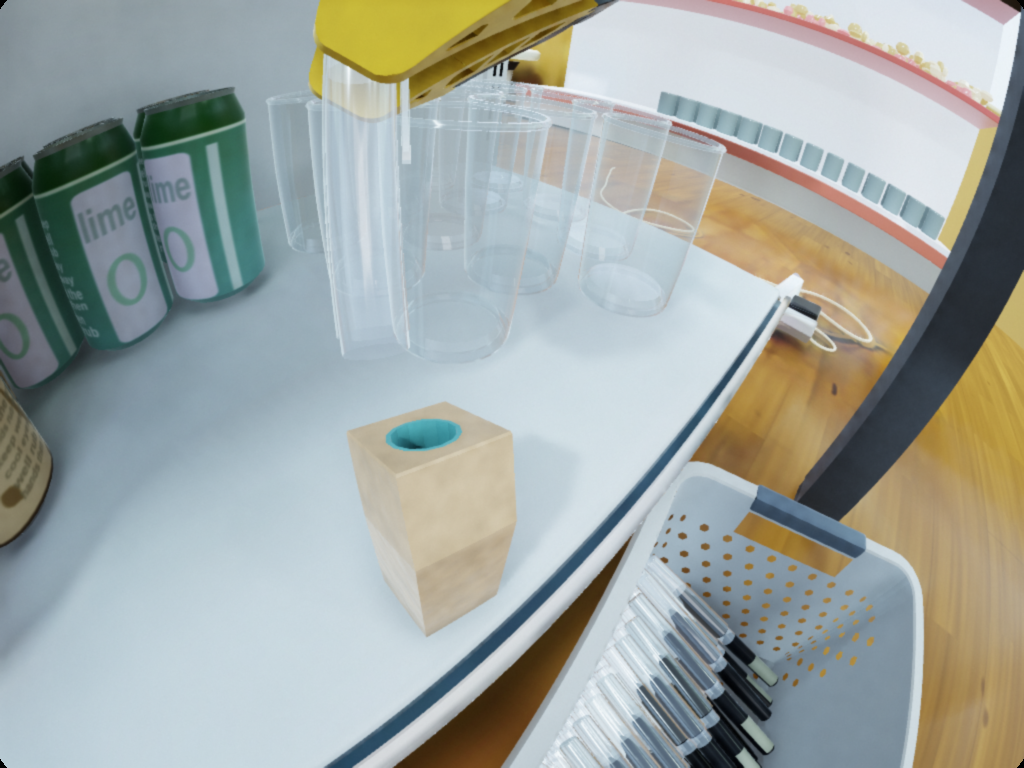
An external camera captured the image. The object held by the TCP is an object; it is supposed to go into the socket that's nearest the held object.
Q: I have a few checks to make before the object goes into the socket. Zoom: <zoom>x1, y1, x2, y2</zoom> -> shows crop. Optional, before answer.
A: <zoom>110, 20, 700, 610</zoom>
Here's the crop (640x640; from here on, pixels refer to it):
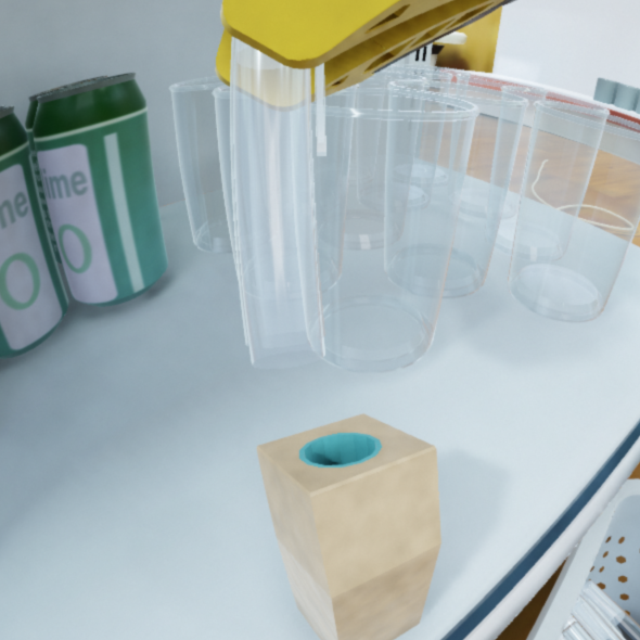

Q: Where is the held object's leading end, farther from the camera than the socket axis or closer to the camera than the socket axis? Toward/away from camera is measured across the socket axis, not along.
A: closer

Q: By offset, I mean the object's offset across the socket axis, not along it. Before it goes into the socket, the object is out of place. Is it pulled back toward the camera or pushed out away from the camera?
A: Pulled back

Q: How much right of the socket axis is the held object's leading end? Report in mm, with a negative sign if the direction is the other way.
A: -6.3

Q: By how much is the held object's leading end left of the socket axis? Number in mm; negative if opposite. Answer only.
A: 6.3
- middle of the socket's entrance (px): [340, 448]
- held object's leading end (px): [288, 359]
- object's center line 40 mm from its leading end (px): [271, 86]
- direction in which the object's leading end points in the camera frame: [0.04, 0.95, 0.31]

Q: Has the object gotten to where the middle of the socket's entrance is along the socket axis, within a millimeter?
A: no
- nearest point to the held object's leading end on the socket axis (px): [327, 345]
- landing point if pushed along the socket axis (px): [305, 471]
